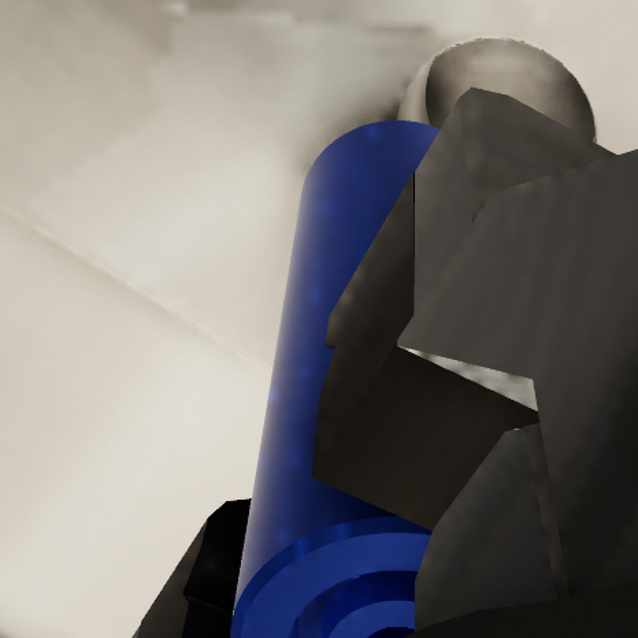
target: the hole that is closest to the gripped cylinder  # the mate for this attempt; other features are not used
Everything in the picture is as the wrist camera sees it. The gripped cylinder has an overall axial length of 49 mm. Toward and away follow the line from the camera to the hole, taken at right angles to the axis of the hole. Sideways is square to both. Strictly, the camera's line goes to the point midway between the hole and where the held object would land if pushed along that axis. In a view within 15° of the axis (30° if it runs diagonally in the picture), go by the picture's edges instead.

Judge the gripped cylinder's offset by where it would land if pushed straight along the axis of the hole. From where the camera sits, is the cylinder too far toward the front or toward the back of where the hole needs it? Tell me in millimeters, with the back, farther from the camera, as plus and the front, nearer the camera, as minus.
+7.9 mm
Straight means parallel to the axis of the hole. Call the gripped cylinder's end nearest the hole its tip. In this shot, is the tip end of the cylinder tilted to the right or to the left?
It's tilted to the left.
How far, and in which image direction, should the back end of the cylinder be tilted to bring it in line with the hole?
13.2° to the left
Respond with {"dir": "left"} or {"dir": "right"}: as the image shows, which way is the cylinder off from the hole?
{"dir": "left"}
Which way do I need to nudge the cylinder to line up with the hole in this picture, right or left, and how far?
Right, 4.3 mm
